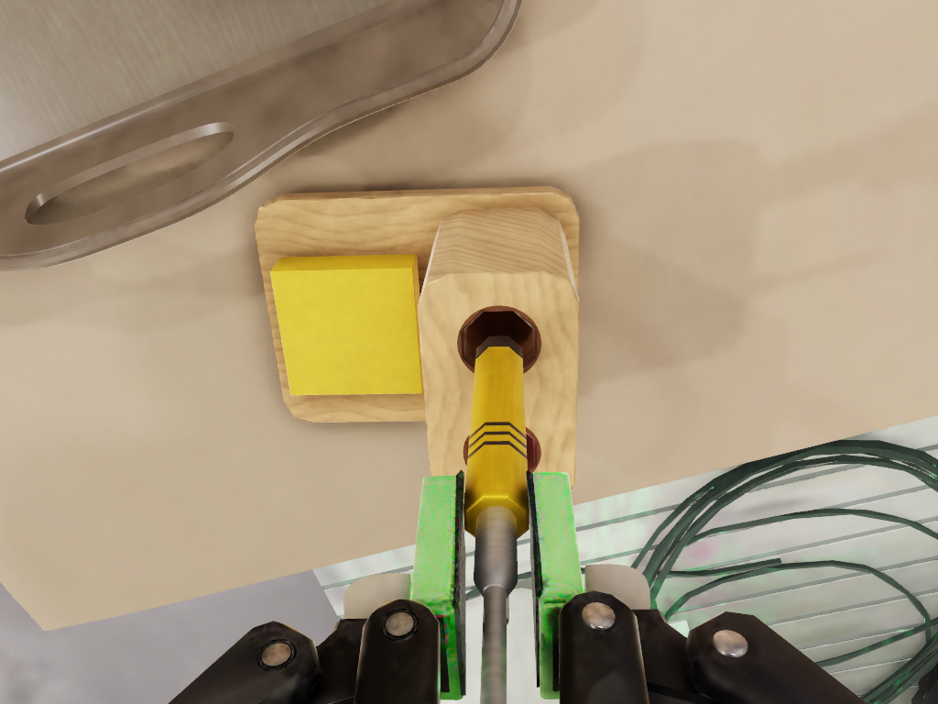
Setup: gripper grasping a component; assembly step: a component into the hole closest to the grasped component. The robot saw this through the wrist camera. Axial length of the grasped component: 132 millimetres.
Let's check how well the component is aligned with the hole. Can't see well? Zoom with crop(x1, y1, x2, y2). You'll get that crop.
crop(410, 230, 580, 400)
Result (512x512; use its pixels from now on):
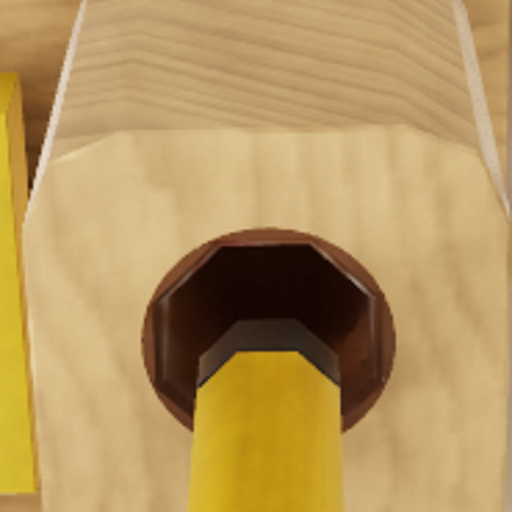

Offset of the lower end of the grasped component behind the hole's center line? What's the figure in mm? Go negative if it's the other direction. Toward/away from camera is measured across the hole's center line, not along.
2

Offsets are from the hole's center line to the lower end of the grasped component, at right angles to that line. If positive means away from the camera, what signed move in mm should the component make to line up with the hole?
-2 mm

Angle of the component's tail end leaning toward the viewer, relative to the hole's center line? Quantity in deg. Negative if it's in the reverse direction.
1.0
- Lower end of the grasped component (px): [269, 377]
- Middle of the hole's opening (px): [268, 344]
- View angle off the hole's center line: 26.4°

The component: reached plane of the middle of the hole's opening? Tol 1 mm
No
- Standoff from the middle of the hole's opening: 4 mm
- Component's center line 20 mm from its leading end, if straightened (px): [267, 482]
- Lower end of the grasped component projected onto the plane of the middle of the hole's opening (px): [269, 358]
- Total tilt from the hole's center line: 1.0°
